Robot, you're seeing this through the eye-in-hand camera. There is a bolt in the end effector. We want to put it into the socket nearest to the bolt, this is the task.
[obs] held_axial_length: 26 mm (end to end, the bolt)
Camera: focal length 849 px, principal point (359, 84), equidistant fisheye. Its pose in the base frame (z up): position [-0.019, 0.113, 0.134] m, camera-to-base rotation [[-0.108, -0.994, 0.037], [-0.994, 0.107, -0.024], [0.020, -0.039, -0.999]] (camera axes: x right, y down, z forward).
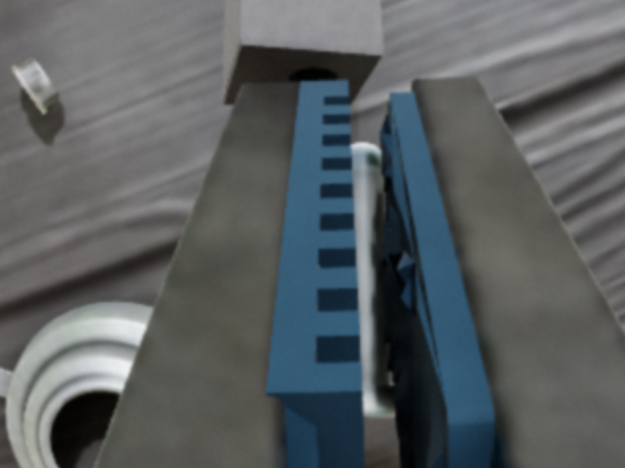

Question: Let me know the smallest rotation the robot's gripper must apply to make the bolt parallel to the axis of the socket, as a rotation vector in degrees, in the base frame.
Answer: [0, 0, 1]
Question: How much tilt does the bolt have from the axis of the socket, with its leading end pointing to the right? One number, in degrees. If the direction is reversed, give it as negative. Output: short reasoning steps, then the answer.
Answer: Leading end at (360, 148)
20 mm back along its center line: (366, 352)
If it were straight, that would be at (370, 352)
The difference has a component of 3.9 px to the left
At about 11.0 px/mm, that's 3.9 / 11.0 = 0.4 mm
Its tail end leans asin(0.4 / 20) = 1° that way, so its leading end points to the right
Answer: 1
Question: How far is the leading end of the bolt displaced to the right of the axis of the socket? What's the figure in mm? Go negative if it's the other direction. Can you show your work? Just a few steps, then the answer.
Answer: Leading end at (360, 148), socket at (313, 78)
Gap along the axis ≈ 5.7 mm
Pushed straight in, it lands at (358, 95)
Its miss has a component of 43.9 px to the right
Scale that way ≈ 10.19 px/mm
Offset = 43.9 / 10.19 = 4.3 mm
Answer: 4.3
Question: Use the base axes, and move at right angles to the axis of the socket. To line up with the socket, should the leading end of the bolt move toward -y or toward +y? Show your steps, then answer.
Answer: Move to the right ≈ -4.3 mm, along [-0.07, -1.00, -0.01]
Move further from the camera ≈ -4.3 mm, along [-0.38, 0.03, -0.92]
y: -4.3 × -1.0 + -4.3 × 0.03 = 4.2 mm
Answer: +y
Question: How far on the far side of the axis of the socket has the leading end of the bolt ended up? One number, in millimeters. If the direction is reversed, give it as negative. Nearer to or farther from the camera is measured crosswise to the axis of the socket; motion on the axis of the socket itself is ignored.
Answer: 4.3
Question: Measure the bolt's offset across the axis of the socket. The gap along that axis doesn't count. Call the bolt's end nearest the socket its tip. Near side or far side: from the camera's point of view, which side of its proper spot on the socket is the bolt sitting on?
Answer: Far side
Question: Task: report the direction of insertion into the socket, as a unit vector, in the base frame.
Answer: [0.92, -0.06, -0.38]
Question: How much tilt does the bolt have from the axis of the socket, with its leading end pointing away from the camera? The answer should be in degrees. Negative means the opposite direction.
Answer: 0
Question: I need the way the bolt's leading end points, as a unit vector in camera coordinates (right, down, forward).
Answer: [-0.03, -0.91, 0.42]
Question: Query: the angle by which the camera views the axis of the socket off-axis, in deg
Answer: 65
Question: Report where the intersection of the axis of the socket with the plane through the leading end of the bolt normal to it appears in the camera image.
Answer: (315, 133)
